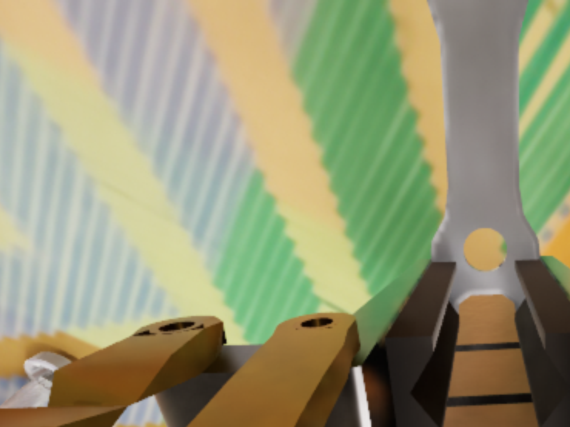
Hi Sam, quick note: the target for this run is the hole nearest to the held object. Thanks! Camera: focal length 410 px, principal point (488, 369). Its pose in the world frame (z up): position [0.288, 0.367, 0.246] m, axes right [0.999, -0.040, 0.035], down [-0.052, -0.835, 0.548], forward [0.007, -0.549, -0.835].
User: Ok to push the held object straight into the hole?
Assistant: No. Tilt the held object's back end 3.2 degrees to the near side, pivoting on its leading end. Then guide it straight in.

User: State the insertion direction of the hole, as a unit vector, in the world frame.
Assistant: [0.00, -1.00, 0.00]

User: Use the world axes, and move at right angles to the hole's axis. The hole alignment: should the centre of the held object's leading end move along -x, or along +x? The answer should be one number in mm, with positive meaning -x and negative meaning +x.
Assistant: 0.3

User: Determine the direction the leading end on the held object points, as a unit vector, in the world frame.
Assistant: [-0.02, -1.00, 0.06]

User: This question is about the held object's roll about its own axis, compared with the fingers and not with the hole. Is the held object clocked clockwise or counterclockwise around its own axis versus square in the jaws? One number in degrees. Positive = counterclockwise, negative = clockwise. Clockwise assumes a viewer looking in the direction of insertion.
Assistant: -0.7

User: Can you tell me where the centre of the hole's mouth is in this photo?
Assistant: (490, 399)

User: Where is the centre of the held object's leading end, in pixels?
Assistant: (487, 323)

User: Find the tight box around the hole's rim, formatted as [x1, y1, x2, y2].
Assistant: [440, 393, 539, 406]

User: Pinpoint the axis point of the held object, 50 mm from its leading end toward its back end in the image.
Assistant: (482, 155)

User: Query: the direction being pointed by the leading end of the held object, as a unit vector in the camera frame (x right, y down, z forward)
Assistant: [0.03, 0.86, 0.50]

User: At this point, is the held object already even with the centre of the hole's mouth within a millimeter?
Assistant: No

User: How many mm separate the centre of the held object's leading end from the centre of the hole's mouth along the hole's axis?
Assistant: 32.0 mm

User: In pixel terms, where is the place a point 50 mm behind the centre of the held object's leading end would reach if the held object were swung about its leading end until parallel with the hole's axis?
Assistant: (479, 156)

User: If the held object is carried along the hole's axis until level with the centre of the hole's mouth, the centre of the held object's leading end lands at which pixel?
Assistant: (490, 400)
